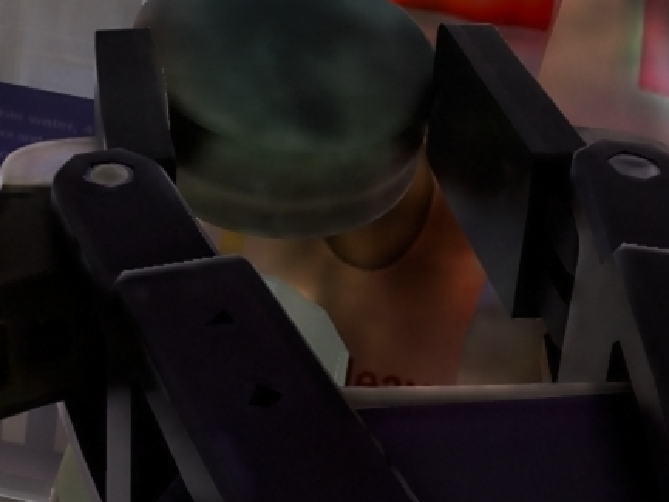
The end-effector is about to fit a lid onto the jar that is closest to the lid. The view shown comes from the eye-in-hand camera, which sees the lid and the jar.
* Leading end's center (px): [268, 127]
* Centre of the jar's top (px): [230, 343]
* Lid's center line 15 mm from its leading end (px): [282, 47]
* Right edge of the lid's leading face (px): [421, 158]
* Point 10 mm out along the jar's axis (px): [239, 297]
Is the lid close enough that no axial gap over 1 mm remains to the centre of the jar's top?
No
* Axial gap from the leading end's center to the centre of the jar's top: 43.8 mm
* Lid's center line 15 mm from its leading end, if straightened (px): [284, 41]
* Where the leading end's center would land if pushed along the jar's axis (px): [227, 347]
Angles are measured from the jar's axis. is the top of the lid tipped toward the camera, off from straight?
yes
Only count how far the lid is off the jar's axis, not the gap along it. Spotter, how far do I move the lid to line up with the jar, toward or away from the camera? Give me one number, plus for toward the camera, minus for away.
-1.0 mm
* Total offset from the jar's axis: 1.1 mm
